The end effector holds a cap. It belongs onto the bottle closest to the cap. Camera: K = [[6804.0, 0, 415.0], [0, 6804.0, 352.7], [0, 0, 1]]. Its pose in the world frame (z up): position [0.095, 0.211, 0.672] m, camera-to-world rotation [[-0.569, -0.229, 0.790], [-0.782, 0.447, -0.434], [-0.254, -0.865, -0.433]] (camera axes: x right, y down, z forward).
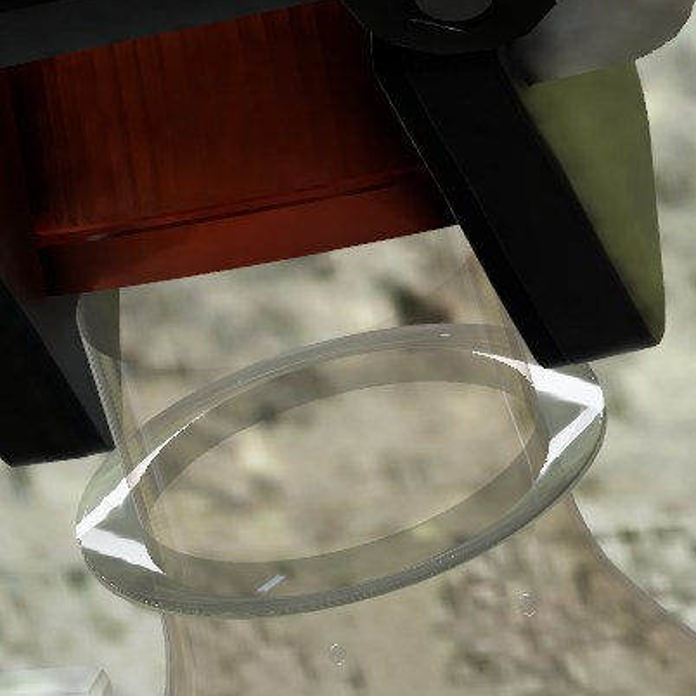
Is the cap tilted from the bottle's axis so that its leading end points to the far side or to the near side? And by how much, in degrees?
22 deg to the near side
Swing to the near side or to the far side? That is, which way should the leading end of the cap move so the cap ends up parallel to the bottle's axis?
far side
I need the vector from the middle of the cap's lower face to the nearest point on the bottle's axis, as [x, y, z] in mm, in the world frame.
[-0.1, 0.8, 0.0]
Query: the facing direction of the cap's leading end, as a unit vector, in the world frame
[-0.28, 0.27, -0.92]
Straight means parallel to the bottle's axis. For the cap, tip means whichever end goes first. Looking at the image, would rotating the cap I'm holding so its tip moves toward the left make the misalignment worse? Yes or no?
Yes
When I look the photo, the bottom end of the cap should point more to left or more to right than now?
right
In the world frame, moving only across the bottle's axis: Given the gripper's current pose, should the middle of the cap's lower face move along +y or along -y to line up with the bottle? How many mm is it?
1 mm +y
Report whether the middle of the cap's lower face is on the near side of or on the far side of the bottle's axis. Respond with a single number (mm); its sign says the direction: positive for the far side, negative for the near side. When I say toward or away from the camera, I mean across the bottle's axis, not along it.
0
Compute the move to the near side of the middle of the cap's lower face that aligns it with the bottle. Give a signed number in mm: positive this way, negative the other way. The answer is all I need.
0
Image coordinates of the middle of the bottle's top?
[335, 452]
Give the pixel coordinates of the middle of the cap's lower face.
[286, 249]
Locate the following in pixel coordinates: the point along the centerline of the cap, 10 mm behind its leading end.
[256, 83]
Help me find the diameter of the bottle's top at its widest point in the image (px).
543
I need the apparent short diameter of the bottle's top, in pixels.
241
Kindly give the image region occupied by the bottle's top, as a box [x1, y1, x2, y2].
[73, 317, 601, 595]
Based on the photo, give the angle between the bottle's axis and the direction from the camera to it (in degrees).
64
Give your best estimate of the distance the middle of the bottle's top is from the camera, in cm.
41.0 cm
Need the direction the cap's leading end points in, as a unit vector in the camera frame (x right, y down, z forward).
[0.18, 0.98, 0.06]
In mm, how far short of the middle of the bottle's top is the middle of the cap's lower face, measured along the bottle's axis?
14 mm
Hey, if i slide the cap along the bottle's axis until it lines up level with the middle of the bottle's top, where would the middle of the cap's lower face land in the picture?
[346, 445]
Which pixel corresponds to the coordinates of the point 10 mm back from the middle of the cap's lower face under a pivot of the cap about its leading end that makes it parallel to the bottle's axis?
[242, 101]
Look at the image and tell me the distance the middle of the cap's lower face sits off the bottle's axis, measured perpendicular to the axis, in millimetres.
1
